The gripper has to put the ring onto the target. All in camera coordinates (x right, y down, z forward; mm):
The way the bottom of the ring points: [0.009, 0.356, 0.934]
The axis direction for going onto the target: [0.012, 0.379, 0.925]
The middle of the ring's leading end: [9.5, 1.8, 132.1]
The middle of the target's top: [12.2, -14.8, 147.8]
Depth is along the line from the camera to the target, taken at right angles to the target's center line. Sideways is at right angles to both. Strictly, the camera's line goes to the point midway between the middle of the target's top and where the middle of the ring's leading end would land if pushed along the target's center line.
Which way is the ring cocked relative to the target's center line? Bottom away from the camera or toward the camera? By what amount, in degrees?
away, 1 deg

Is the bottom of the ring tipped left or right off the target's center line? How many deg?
0 deg

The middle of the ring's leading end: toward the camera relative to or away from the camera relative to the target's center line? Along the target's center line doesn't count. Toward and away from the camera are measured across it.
toward
